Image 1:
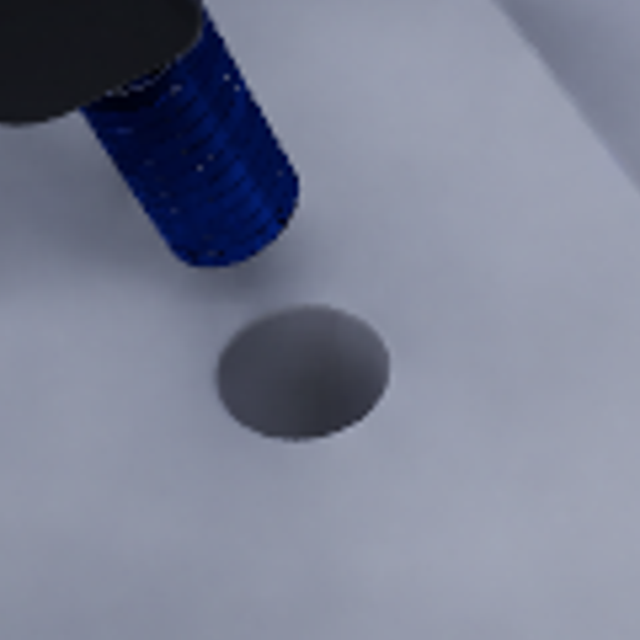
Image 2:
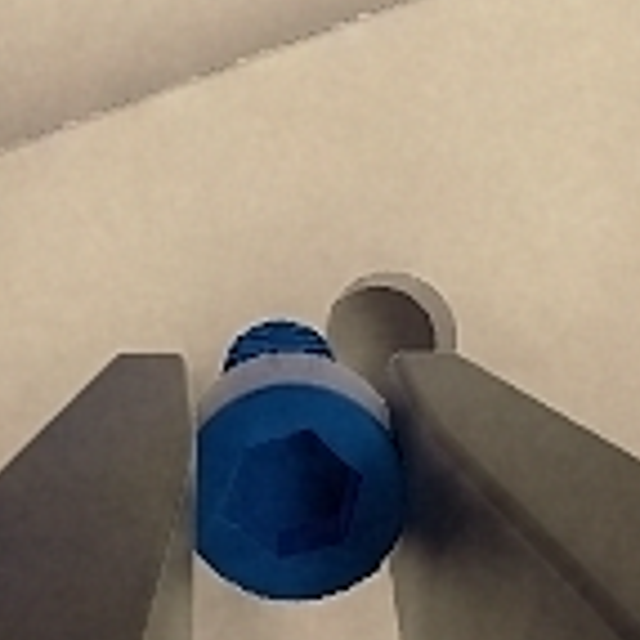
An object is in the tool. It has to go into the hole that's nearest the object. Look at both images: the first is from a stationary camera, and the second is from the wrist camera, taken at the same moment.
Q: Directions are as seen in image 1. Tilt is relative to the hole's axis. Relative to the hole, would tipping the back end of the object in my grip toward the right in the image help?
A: Yes
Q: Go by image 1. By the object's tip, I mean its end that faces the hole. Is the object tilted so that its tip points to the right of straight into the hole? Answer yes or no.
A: yes
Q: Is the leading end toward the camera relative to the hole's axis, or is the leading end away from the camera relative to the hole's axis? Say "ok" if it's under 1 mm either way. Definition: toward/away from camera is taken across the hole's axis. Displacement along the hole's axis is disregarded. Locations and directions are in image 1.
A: Away
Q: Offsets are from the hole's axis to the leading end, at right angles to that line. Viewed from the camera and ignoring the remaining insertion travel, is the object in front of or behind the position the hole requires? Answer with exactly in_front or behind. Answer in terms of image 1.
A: behind
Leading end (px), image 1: (232, 209)
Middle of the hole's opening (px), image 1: (302, 368)
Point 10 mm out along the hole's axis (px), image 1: (284, 244)
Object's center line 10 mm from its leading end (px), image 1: (159, 86)
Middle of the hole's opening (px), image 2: (391, 336)
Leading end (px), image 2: (280, 375)
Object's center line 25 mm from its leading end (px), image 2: (294, 480)
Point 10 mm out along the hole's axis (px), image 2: (401, 330)
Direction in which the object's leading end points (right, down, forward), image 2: [0.09, -0.11, 0.99]
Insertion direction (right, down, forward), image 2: [0.12, 0.14, 0.98]
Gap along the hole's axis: 4.5 mm
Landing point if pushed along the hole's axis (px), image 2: (279, 376)
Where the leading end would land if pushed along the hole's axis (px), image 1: (241, 264)
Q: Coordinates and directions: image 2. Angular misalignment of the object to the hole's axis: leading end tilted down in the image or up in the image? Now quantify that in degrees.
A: Up, 15 degrees
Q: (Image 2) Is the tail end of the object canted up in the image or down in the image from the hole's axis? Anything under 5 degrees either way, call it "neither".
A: Down
